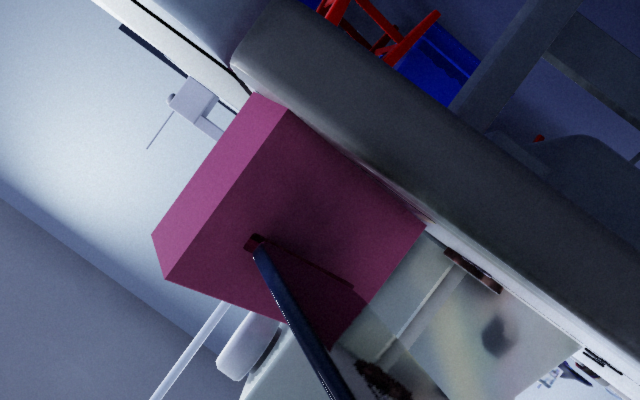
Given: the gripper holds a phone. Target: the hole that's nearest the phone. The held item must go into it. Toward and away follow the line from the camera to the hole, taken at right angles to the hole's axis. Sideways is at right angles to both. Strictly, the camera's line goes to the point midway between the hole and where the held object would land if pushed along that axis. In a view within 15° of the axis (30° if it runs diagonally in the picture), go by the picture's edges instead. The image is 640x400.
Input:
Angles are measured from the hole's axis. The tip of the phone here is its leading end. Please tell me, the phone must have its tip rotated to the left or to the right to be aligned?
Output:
To the left.

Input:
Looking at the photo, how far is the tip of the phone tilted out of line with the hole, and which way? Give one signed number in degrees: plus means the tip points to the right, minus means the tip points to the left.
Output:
2°

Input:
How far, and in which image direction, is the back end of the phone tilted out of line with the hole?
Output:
2° to the left

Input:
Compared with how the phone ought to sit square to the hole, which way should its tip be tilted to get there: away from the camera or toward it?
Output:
Toward it

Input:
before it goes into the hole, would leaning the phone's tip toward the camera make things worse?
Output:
no
